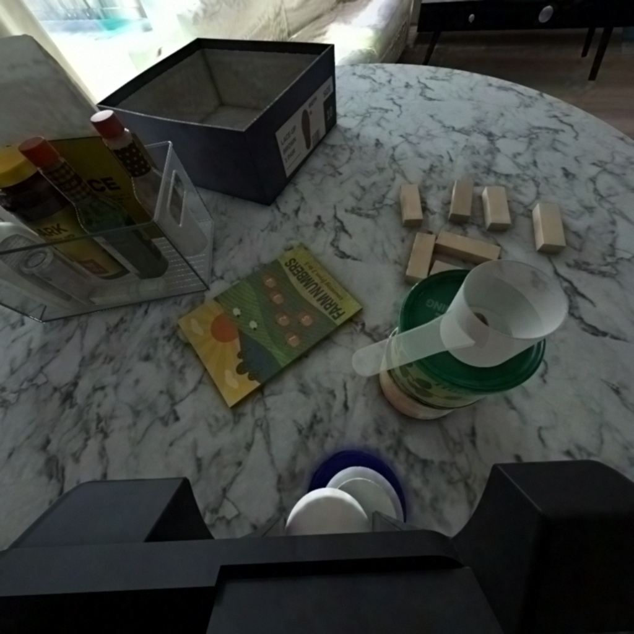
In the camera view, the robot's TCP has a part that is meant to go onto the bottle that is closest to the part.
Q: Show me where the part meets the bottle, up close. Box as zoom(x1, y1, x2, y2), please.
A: zoom(210, 414, 430, 634)
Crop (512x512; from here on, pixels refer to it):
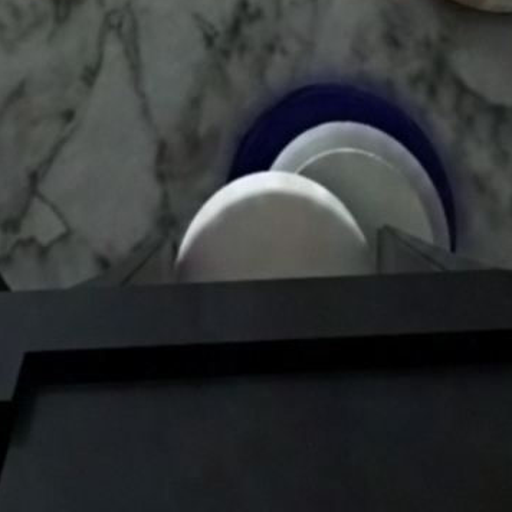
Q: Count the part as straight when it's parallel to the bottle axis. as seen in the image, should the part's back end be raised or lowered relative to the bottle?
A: it should be raised.
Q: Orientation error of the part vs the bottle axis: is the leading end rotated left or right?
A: Left
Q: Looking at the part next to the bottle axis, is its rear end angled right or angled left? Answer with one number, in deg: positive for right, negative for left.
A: 7
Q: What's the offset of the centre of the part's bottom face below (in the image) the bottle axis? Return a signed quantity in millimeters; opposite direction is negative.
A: 6.3
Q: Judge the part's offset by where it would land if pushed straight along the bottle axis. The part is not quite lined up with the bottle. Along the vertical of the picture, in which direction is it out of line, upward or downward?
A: Downward
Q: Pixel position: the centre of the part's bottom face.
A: [274, 290]
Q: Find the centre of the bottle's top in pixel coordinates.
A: [352, 245]
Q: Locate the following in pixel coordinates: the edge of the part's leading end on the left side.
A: [171, 293]
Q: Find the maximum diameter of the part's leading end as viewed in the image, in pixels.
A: 252 px
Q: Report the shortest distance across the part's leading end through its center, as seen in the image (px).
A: 204 px
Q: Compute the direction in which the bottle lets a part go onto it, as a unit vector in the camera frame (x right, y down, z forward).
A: [0.11, 0.47, 0.87]
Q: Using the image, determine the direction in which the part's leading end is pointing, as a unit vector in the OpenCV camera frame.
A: [-0.02, 0.33, 0.94]
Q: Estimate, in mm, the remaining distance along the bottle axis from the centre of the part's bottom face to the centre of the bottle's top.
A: Hard to tell when looking along the axis: roughly 7 to 28 mm. A side view would settle it.
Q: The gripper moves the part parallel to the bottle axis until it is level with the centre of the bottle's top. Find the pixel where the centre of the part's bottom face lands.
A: [279, 275]
